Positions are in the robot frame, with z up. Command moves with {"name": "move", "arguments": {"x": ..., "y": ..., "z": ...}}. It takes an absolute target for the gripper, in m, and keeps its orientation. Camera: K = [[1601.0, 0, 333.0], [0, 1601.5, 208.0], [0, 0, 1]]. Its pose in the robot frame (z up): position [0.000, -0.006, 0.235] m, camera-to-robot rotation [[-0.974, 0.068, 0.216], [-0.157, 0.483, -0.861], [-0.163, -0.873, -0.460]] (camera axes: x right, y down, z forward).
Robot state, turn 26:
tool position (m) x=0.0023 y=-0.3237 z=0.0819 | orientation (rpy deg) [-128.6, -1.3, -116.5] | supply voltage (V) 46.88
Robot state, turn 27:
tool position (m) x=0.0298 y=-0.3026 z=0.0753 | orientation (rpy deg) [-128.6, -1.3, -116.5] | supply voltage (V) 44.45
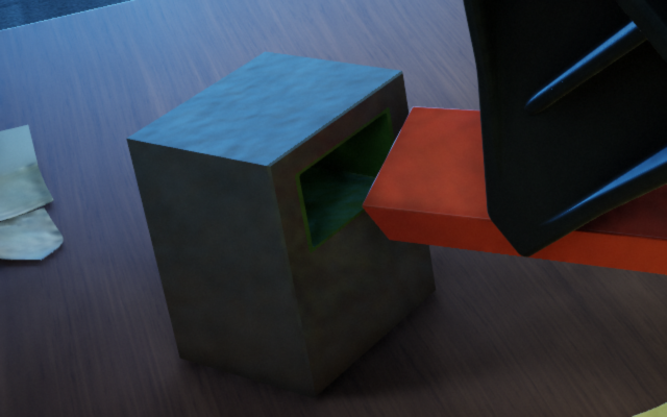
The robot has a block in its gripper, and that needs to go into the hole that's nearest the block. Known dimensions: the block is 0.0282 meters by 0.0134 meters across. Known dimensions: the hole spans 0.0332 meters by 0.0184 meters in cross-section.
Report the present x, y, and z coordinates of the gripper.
x=0.0298 y=-0.3026 z=0.0753
